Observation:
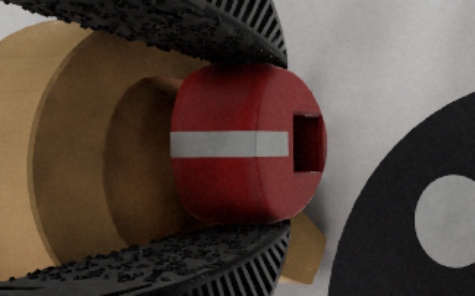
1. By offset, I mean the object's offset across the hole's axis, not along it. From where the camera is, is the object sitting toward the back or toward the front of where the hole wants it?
back

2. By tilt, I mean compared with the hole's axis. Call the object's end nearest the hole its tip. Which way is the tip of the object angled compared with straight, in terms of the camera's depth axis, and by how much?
Toward the camera, 14°

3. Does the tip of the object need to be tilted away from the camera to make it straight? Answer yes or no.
yes

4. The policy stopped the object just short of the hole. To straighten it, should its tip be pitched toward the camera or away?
Its tip should be pitched away from the camera.

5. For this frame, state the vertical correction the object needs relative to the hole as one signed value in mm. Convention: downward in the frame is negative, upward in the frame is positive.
-4.8 mm

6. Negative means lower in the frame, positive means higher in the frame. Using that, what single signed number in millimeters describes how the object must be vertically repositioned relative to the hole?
-4.8 mm

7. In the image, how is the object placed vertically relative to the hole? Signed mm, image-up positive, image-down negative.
+4.8 mm
